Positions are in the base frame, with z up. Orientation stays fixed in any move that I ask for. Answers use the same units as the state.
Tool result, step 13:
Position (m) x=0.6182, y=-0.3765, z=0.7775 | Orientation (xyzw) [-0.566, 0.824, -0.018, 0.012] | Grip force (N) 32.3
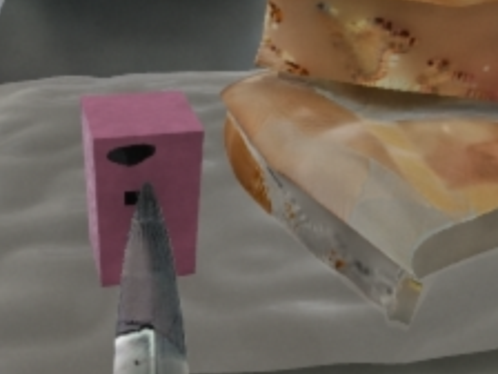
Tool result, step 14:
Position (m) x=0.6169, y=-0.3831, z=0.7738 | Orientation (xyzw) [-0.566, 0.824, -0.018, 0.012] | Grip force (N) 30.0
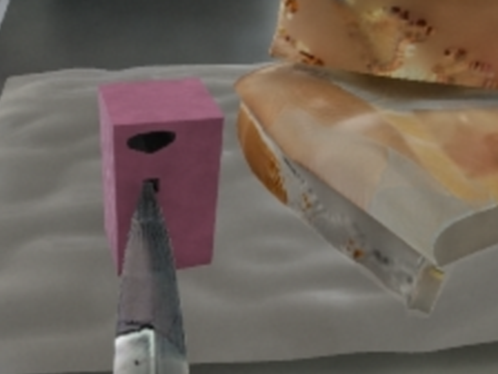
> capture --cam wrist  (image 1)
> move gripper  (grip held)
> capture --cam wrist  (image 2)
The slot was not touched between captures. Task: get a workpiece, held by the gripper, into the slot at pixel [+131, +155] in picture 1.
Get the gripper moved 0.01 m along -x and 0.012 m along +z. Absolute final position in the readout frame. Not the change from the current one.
x=0.6069, y=-0.3831, z=0.7858
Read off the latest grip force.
30.0 N
